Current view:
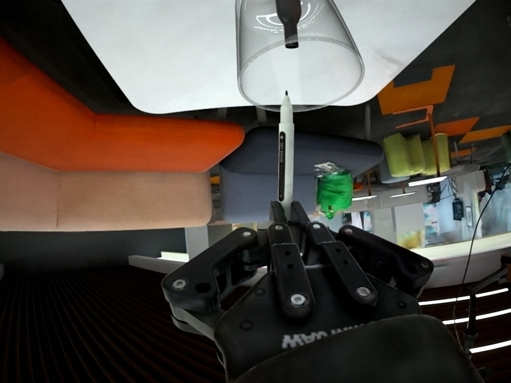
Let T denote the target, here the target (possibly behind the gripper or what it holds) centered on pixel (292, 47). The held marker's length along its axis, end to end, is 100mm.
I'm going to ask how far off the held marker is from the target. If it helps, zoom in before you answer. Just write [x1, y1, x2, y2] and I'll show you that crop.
[230, 40, 360, 170]
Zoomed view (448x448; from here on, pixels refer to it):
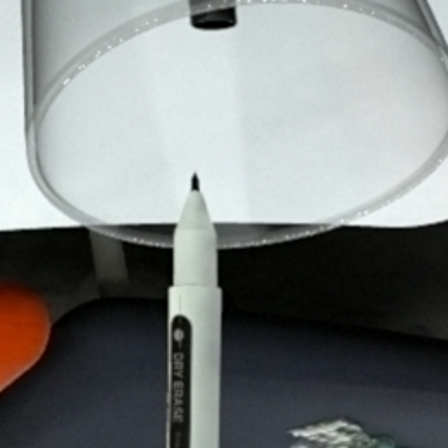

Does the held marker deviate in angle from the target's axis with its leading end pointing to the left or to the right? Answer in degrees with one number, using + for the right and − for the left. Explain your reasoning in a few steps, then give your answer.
Leading end at (195, 170)
50 mm back along its center line: (194, 404)
If it were straight, that would be at (205, 398)
The difference has a component of 10.6 px to the left
At about 4.67 px/mm, that's 10.6 / 4.67 = 2.3 mm
Its tail end leans asin(2.3 / 50) = 3° that way, so its leading end points to the right
=> 3

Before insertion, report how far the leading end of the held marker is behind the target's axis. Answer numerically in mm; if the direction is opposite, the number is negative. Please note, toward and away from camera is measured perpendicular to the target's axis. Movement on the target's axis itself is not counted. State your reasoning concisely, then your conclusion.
Leading end at (195, 170), target at (214, 25)
Gap along the axis ≈ 33.8 mm
Pushed straight in, it lands at (183, 19)
Its miss has a component of 6.9 px toward the viewer
Scale that way ≈ 1.13 px/mm
Offset = 6.9 / 1.13 = 6.1 mm
=> -6.1

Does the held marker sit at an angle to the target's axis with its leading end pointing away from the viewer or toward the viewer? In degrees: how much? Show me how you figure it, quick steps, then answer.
If it were straight, the held marker would be seen about 86° from end-on
It's seen about 73° from end-on
Its tail end leans 86 - 73 = 13° toward the viewer, so its leading end points away from the viewer
=> 13° away

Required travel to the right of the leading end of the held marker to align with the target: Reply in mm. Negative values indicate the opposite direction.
6.3
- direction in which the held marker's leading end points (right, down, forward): [0.01, -0.99, -0.15]
